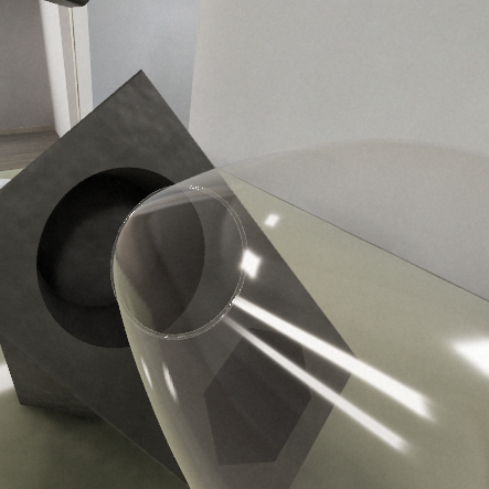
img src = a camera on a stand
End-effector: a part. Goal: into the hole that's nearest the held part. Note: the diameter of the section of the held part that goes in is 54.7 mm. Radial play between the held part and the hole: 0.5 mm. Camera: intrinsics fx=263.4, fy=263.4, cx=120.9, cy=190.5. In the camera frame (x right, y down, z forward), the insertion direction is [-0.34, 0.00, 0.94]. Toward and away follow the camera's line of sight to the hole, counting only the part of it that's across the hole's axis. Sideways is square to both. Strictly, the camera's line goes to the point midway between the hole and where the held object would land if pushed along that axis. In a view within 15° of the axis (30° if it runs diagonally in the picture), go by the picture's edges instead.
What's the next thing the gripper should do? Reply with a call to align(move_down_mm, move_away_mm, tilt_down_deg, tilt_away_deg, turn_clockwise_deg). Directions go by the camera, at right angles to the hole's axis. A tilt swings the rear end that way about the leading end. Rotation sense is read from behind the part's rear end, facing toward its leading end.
align(6.2, -11.9, -1, 1, 0)
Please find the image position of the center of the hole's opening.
[130, 256]
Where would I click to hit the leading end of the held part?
[183, 260]
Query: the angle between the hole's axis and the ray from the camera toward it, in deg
26
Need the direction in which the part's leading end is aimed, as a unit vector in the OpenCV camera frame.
[-0.31, 0.00, 0.95]
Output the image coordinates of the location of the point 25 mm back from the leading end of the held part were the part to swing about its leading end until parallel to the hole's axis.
[251, 290]
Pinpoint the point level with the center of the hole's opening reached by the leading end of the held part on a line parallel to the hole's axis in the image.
[168, 254]
